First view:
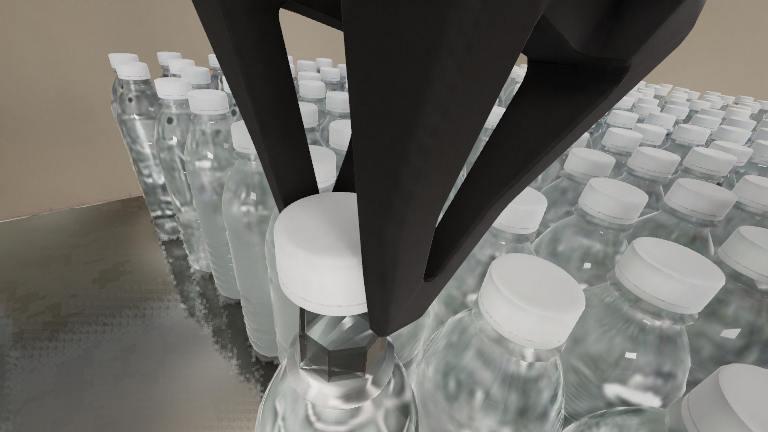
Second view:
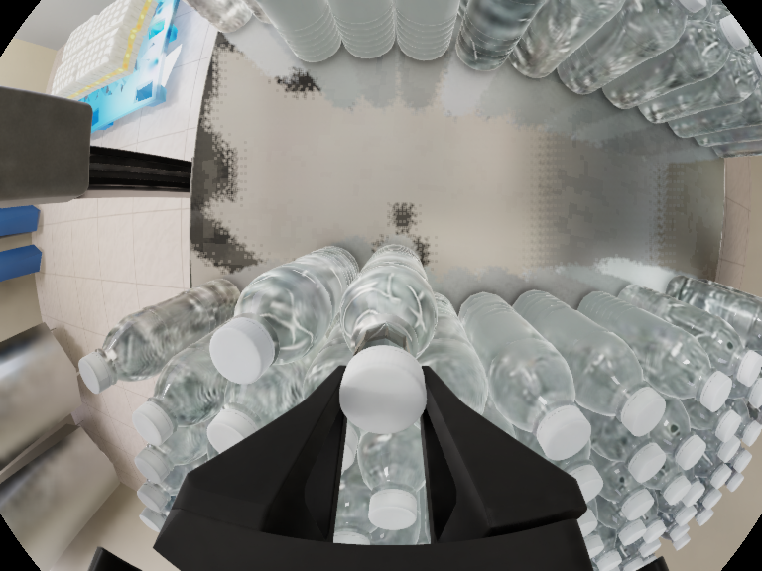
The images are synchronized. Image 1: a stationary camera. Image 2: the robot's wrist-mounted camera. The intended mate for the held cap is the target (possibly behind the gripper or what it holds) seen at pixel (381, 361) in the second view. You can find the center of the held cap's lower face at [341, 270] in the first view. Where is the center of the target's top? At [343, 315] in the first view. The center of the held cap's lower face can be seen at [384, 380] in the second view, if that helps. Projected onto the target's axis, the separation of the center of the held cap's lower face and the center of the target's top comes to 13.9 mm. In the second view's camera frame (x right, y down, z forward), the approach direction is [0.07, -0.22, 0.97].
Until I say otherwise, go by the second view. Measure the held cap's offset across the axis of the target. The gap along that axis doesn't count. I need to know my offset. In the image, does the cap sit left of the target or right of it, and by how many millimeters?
Right of it, 1.8 mm
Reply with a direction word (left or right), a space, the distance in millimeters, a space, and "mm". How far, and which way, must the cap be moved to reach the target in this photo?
left 1.8 mm
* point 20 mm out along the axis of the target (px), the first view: [345, 254]
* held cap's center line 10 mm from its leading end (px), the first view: [342, 235]
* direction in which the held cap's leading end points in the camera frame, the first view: [-0.09, 0.86, 0.51]
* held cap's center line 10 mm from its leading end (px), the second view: [382, 395]
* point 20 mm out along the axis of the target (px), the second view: [377, 388]
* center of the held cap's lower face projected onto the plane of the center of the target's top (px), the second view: [386, 362]
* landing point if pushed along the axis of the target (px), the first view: [340, 310]
